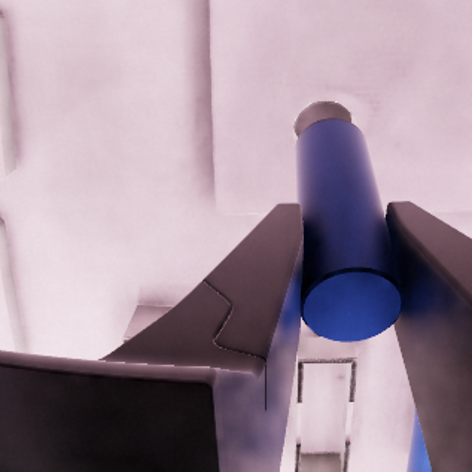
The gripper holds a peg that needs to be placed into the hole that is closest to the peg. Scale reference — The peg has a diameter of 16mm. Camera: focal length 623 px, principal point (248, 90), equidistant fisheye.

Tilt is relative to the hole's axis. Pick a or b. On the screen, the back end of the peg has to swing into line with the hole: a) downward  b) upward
b

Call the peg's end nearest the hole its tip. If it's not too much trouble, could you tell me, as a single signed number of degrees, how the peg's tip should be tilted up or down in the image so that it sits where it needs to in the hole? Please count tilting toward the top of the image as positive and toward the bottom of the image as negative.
-14°

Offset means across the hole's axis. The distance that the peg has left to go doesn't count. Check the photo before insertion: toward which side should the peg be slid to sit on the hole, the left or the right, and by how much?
The right, 0.9 mm

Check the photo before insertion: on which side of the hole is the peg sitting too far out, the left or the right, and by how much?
The left, 0.9 mm

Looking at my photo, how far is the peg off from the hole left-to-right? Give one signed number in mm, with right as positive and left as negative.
-0.9 mm

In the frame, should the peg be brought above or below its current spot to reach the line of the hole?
Below
